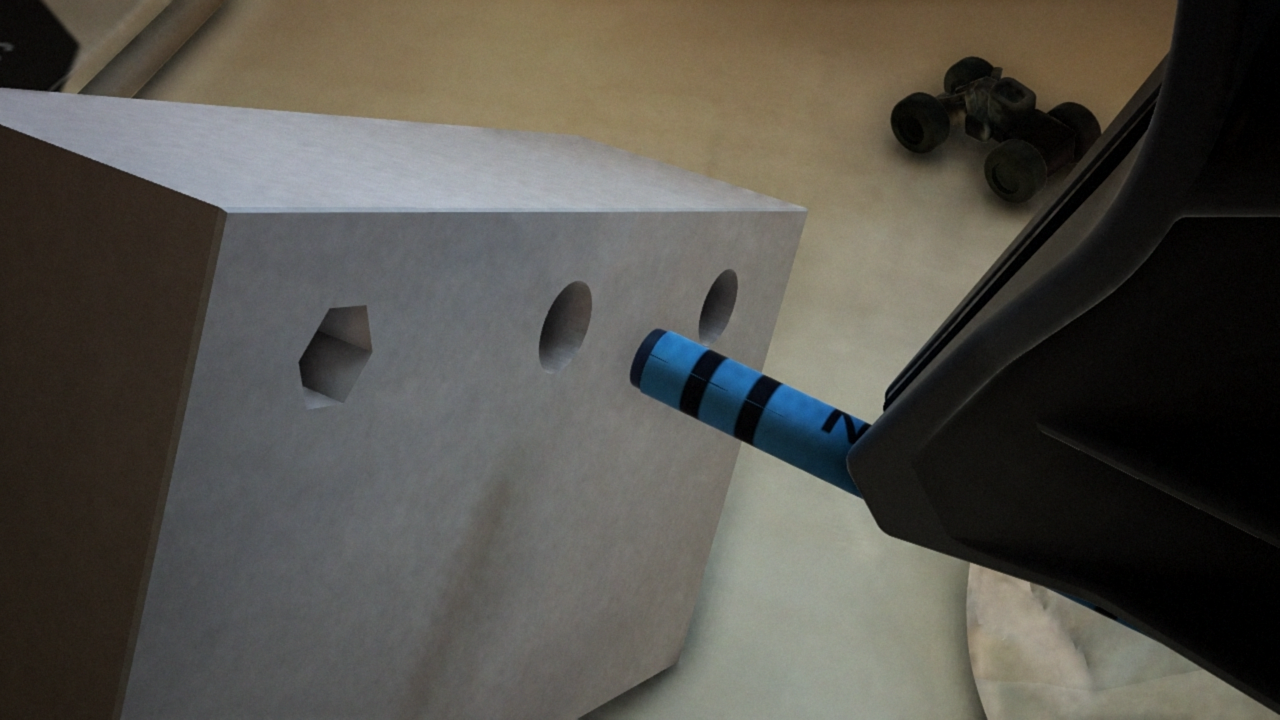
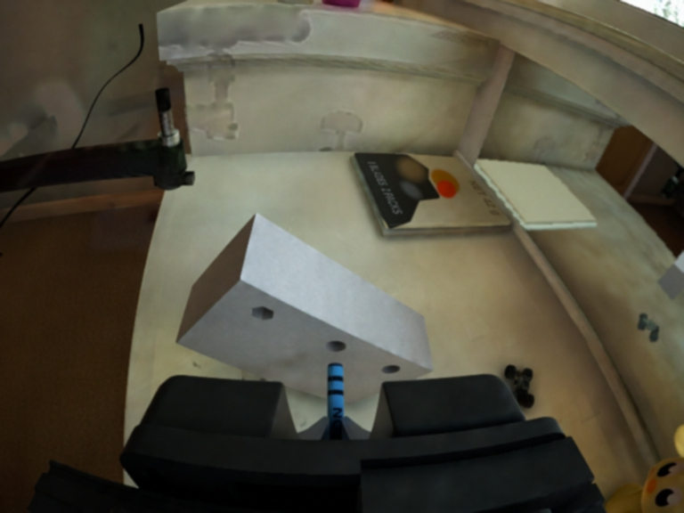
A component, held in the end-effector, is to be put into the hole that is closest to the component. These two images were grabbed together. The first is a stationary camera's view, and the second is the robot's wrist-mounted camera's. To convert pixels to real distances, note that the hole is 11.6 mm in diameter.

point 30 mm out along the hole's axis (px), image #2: [335, 400]
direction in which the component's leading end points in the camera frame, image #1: [-0.86, -0.41, 0.29]
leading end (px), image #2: [335, 364]
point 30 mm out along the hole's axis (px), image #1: [792, 412]
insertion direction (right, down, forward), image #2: [-0.02, -0.72, 0.69]
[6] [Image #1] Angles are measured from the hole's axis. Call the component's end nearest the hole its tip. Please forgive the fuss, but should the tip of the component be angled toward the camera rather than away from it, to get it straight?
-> No
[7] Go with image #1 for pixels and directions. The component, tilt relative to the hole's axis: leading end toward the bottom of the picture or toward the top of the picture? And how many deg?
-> up, 5 deg
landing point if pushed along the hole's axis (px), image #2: [335, 346]
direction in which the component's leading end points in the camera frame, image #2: [-0.01, -0.81, 0.59]
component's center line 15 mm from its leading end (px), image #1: [758, 410]
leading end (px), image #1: [643, 355]
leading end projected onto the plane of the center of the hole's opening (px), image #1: [565, 326]
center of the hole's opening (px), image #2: [335, 346]
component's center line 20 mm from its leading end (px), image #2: [335, 403]
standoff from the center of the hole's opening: 10.8 mm
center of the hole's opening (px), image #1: [565, 327]
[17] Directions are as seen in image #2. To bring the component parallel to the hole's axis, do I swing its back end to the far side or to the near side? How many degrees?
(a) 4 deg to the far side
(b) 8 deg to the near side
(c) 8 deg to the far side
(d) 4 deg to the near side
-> b
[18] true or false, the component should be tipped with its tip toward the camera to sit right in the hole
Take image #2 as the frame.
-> false
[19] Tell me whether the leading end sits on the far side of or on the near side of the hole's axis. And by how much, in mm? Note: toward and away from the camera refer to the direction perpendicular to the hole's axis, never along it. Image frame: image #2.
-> near side, 0.3 mm
